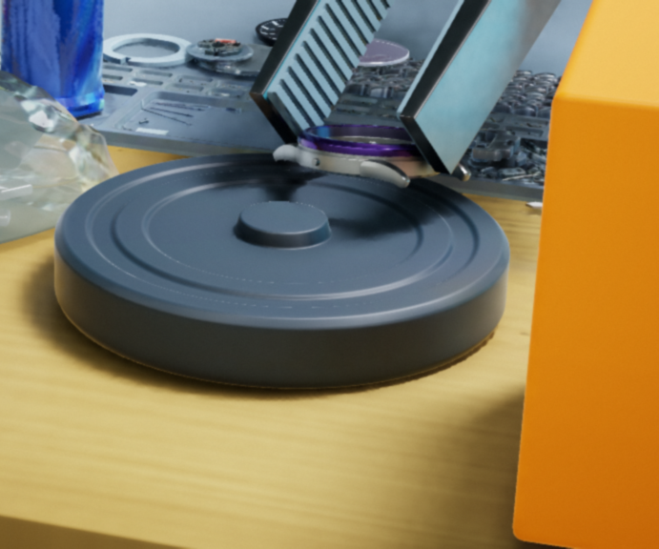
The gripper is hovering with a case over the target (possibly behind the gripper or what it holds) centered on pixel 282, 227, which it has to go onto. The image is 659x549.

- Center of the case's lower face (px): (370, 171)
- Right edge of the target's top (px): (507, 238)
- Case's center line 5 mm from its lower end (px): (371, 152)
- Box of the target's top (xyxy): [58, 151, 507, 319]
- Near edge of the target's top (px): (273, 319)
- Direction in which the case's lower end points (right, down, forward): [-0.05, 0.98, 0.20]
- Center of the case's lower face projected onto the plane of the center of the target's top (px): (368, 193)
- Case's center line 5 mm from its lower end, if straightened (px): (371, 153)

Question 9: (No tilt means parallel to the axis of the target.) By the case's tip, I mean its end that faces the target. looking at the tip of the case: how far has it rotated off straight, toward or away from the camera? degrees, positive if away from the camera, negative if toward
-11°

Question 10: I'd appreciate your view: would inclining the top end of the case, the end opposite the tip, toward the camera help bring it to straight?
Yes

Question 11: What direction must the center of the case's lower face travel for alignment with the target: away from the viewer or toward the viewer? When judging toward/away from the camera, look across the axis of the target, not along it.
Toward

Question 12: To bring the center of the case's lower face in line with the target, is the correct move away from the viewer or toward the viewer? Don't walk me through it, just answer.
Toward

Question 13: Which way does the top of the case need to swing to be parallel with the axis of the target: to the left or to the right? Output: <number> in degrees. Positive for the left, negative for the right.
0
